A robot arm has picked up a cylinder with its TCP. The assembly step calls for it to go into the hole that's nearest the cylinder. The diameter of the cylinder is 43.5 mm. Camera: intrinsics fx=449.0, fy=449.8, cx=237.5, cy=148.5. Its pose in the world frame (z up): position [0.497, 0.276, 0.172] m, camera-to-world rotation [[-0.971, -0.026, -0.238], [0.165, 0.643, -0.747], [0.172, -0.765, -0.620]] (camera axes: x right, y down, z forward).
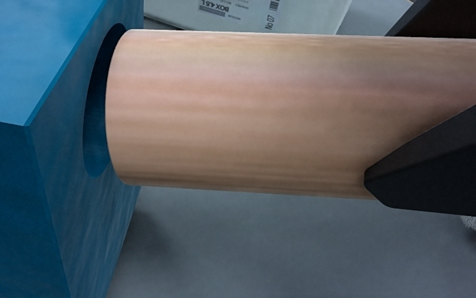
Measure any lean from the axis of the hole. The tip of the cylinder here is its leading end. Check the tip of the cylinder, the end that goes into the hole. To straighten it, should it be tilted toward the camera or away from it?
Toward the camera
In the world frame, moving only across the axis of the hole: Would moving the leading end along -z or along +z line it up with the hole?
-z
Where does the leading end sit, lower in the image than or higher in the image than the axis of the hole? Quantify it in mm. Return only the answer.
1 mm lower
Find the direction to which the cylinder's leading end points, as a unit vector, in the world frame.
[0.95, -0.27, -0.19]
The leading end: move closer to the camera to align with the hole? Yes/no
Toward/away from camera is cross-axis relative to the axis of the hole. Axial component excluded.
No
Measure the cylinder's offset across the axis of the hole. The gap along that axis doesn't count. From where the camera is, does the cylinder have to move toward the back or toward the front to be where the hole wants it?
back
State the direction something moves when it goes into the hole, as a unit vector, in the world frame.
[0.97, -0.25, 0.00]
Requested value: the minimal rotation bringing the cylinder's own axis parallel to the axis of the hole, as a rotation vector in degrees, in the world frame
[-3, -10, 1]
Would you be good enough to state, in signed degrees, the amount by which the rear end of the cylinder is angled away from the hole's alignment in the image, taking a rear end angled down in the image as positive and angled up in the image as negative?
-7.9°
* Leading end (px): [134, 108]
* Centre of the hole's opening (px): [109, 101]
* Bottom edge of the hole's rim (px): [96, 177]
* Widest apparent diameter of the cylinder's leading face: 156 px
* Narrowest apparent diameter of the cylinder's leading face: 51 px
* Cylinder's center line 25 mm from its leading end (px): [221, 112]
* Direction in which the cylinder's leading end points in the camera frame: [-0.99, -0.05, 0.09]
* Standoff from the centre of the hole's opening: 8 mm
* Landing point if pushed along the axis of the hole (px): [106, 103]
